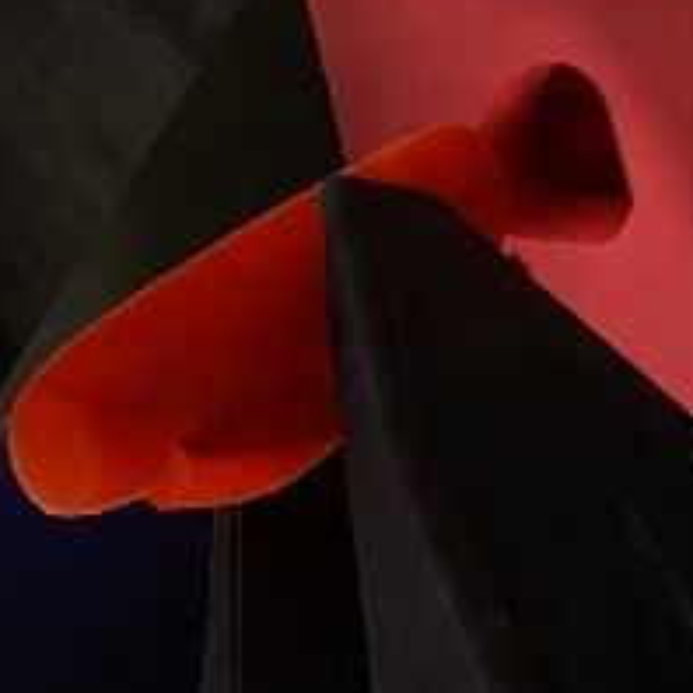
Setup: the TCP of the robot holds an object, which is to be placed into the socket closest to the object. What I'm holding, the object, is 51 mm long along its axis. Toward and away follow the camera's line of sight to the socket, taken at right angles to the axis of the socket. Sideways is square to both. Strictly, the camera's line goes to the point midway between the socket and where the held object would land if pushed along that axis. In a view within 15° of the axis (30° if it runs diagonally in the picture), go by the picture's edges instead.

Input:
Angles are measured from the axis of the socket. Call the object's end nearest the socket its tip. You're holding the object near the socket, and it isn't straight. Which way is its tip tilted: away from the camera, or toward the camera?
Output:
toward

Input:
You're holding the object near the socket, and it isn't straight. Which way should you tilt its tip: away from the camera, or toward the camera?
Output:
away

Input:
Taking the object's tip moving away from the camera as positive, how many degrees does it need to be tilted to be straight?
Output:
5°
